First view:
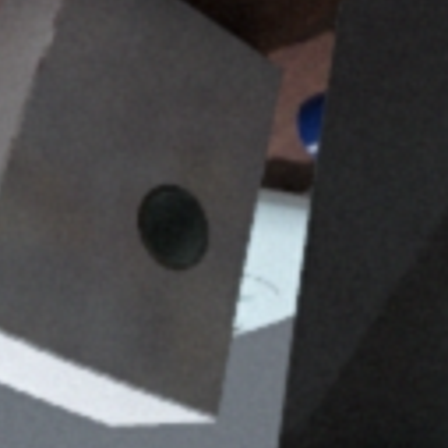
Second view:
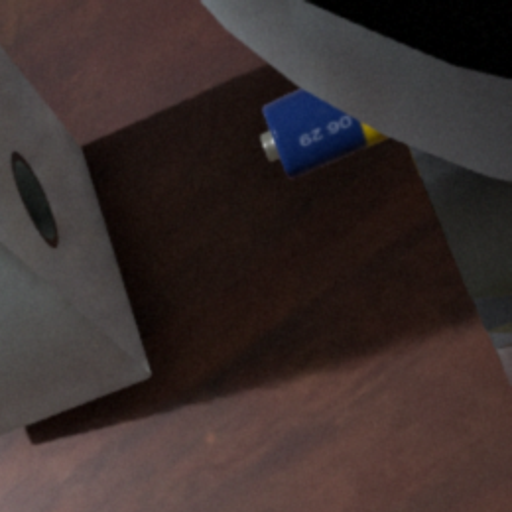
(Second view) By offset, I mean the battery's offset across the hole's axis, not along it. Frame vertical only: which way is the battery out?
Toward the bottom
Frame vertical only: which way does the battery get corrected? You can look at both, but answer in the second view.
Toward the top
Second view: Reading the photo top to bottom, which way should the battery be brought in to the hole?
Toward the top
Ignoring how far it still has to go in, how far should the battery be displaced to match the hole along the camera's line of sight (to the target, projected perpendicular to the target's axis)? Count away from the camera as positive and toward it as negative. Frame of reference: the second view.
-8 mm
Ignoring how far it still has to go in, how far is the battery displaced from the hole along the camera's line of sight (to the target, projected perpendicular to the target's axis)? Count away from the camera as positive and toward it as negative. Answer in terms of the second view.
+8 mm
